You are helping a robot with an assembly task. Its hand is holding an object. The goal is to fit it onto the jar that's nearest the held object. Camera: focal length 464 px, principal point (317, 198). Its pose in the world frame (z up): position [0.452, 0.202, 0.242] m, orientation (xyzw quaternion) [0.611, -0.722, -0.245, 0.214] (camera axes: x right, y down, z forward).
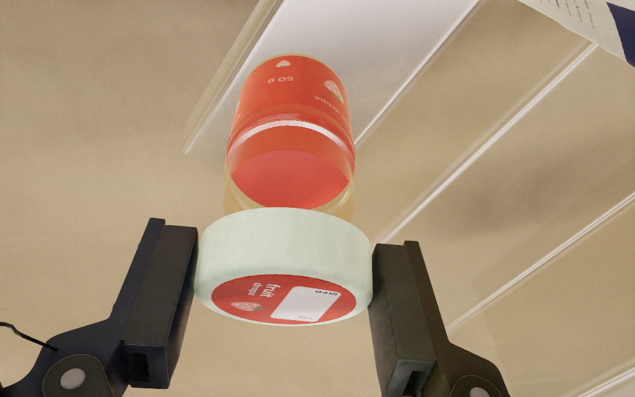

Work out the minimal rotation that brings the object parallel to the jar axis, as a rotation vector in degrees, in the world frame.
[5, 20, 0]
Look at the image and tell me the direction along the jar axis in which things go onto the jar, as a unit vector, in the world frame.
[0.00, 0.00, -1.00]
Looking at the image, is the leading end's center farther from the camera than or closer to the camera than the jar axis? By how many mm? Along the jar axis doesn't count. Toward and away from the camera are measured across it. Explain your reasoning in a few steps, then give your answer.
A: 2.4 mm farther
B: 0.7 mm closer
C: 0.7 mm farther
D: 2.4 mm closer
Leading end at (286, 249), jar at (288, 206)
Gap along the axis ≈ 19.4 mm
Pushed straight on, it lands at (289, 211)
Its miss has a component of 5.1 px farther from the camera
Scale that way ≈ 2.15 px/mm
Offset = 5.1 / 2.15 = 2.4 mm
=> A
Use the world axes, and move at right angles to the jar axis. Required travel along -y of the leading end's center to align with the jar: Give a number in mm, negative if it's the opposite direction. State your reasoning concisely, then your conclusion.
Move right ≈ -0.1 mm, along [-0.25, -0.97, 0.00]
Move farther from the camera ≈ -2.4 mm, along [-0.97, 0.25, 0.00]
y: -0.1 × -0.97 + -2.4 × 0.25 = -0.5 mm
=> 0.5
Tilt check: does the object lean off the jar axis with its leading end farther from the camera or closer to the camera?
Closer
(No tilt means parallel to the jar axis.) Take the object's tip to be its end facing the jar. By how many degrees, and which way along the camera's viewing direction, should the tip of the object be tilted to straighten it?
20° away from the camera
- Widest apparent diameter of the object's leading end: 171 px
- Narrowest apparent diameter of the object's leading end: 74 px
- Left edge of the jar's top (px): (221, 202)
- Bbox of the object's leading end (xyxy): [201, 206, 371, 281]
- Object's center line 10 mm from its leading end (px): (284, 278)
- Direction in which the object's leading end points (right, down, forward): [0.02, -0.85, 0.53]
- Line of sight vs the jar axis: 39°
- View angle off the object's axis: 65°
